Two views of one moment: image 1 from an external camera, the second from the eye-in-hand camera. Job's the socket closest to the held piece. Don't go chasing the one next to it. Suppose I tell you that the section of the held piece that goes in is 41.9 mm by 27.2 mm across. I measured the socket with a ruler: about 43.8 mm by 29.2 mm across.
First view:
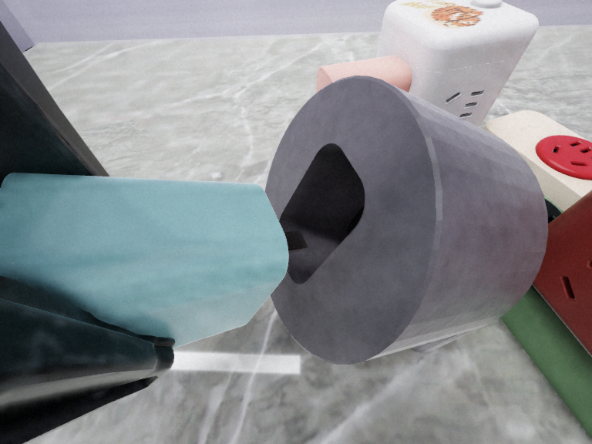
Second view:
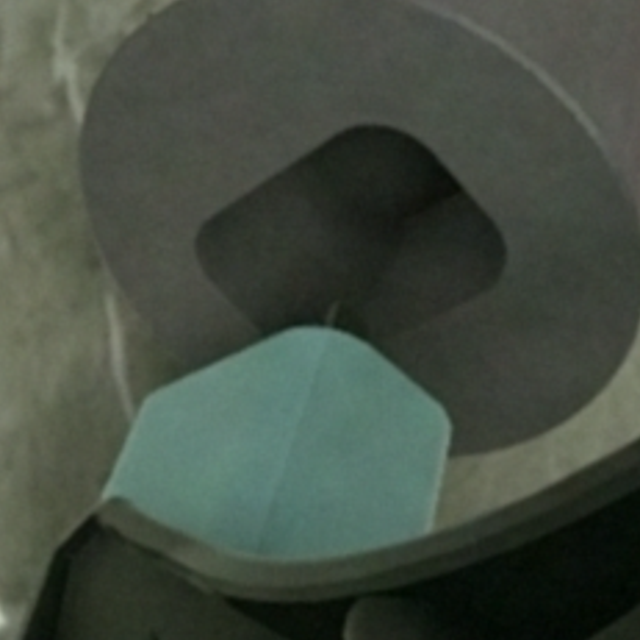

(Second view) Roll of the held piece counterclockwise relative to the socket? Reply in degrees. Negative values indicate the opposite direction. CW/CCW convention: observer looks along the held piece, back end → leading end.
-1.2
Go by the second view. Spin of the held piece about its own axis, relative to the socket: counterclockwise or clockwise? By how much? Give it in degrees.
1.2 degrees clockwise
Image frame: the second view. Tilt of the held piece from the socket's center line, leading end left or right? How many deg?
7.2 degrees left
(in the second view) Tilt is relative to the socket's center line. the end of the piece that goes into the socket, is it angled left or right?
left
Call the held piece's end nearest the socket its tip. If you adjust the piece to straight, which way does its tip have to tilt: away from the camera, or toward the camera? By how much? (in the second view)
Away from the camera, 4.4 degrees
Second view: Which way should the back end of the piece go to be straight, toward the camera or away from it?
Toward the camera, by 4.4°.
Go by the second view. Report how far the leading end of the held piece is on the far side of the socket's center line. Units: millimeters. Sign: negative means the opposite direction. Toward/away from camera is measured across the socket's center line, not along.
+11.0
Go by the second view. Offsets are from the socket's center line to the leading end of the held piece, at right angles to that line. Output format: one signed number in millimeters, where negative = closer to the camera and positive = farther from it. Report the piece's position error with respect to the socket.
11.0
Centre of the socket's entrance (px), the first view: (311, 218)
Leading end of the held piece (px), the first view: (295, 251)
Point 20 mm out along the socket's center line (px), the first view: (250, 213)
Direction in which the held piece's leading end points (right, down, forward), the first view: [0.82, -0.06, 0.57]
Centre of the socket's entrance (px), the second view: (342, 255)
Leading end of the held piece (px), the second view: (320, 327)
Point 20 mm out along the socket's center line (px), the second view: (289, 355)
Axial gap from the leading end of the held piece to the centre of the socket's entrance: 3.3 mm
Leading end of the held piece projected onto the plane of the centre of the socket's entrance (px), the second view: (328, 311)
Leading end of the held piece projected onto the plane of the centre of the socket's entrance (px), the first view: (304, 252)
